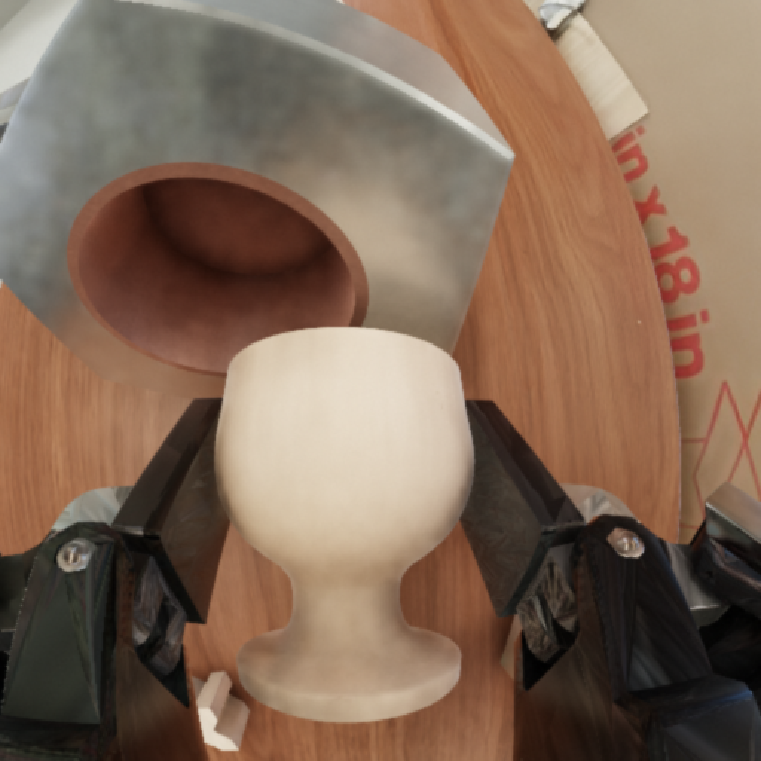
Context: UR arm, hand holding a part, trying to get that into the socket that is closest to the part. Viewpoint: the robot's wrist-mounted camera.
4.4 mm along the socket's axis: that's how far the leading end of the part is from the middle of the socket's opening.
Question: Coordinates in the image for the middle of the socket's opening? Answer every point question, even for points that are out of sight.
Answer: (209, 302)

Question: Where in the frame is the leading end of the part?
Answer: (344, 382)

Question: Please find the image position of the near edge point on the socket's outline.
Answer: (199, 177)

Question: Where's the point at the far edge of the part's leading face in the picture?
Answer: (325, 413)

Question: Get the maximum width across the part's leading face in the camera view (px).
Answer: 231 px

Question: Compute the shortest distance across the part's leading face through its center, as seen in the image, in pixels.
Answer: 89 px

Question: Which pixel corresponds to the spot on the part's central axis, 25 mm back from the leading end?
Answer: (344, 508)

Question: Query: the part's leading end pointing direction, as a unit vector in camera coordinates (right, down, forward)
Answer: [-0.03, -0.93, 0.36]

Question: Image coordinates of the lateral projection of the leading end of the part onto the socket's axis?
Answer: (203, 324)

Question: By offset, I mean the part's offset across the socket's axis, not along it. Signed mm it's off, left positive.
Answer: -26.6 mm

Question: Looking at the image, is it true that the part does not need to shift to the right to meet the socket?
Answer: Yes

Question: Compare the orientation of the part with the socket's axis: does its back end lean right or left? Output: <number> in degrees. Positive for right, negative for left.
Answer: 1

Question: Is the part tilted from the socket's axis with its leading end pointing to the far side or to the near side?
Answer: near side

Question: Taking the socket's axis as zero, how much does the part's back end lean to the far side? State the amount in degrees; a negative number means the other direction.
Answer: 6

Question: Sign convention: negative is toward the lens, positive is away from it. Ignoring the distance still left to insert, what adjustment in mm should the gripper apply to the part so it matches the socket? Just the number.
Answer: -14.9

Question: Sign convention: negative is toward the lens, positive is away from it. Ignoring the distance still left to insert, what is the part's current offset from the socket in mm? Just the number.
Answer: 14.9
